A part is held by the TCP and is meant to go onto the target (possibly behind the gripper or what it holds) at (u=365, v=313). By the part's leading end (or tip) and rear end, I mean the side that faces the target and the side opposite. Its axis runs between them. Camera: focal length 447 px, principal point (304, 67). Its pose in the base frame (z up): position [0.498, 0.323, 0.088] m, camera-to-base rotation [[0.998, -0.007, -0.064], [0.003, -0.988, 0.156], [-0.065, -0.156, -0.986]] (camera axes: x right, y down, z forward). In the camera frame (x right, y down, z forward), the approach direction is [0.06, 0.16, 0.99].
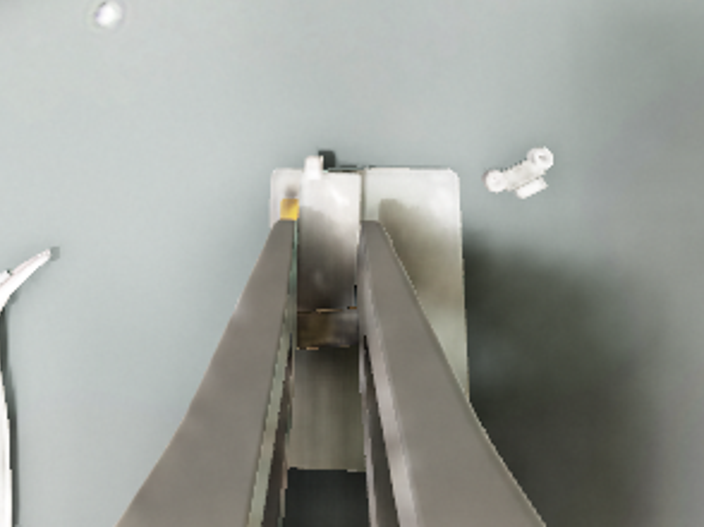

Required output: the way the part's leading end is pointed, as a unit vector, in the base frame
[-0.02, -0.01, -1.00]
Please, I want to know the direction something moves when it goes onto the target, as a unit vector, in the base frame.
[0.00, 0.00, -1.00]
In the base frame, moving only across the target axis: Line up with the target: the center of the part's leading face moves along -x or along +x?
+x
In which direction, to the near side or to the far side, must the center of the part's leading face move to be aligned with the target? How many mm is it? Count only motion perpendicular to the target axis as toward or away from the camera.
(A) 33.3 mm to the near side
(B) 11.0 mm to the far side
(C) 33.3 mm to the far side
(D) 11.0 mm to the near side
B
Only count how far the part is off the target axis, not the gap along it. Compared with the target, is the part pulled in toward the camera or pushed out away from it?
Pulled in
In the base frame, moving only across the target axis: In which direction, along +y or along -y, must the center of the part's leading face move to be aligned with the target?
-y
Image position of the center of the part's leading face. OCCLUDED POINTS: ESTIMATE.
(327, 253)
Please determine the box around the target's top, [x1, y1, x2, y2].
[265, 167, 474, 479]
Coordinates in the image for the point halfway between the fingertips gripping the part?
(327, 239)
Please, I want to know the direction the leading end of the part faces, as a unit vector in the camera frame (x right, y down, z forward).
[0.04, 0.16, 0.99]
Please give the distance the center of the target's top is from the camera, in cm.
9.1 cm
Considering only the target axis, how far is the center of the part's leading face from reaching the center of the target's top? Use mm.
2.0 mm
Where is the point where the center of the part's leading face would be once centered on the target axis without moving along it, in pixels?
(366, 317)
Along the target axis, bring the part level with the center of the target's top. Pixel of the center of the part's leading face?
(327, 250)
